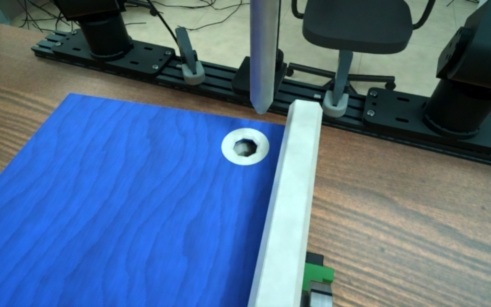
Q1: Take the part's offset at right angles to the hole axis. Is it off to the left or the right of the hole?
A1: right

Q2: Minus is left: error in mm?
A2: 5.8 mm

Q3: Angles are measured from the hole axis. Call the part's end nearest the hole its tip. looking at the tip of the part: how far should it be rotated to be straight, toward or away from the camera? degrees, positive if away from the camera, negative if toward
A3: +2.2°

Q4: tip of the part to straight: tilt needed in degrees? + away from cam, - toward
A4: +2.2°

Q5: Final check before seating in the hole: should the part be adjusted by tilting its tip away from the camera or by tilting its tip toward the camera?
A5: It should be adjusted by tilting its tip 2.2° away from the camera.

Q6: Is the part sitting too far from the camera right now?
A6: Yes

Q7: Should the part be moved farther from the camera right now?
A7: No

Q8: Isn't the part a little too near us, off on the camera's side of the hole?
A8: No
